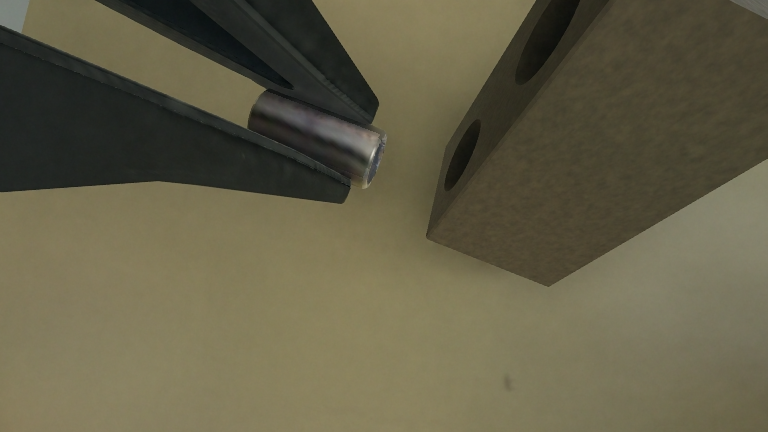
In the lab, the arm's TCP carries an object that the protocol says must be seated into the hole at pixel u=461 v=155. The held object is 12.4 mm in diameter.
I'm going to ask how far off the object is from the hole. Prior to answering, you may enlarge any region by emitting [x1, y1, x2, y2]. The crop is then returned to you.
[140, 0, 520, 380]
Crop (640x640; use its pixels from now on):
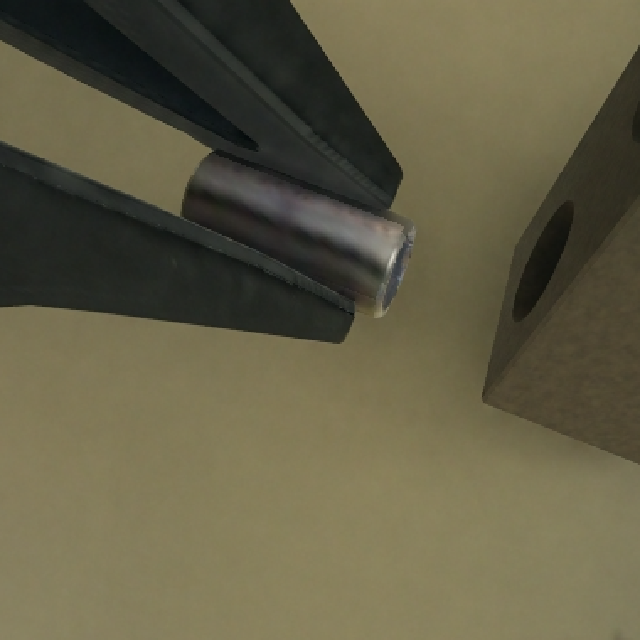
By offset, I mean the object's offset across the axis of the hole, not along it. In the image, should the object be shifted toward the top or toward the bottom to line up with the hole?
Toward the top
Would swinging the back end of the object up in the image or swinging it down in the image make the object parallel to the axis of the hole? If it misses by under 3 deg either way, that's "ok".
ok
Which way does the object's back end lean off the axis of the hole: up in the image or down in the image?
Down
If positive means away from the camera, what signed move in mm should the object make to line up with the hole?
+8.6 mm
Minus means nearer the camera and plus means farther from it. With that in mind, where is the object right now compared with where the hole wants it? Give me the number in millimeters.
-8.6 mm
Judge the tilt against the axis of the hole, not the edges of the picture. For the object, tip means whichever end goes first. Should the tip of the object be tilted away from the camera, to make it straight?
Yes
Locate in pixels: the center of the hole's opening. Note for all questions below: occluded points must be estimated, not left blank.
(541, 262)
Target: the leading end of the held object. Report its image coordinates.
(398, 271)
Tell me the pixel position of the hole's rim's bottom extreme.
(514, 322)
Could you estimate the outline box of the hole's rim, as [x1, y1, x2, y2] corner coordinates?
[512, 200, 573, 322]
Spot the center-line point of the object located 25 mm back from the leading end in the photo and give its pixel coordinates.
(206, 197)
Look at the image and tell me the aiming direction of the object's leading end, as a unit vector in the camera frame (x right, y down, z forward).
[0.93, 0.37, -0.07]
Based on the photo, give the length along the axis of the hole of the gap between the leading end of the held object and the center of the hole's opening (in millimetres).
17.1 mm
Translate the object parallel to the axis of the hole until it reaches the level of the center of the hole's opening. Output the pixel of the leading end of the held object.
(530, 325)
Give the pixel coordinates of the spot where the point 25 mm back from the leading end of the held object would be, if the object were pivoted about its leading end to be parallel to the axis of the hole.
(196, 188)
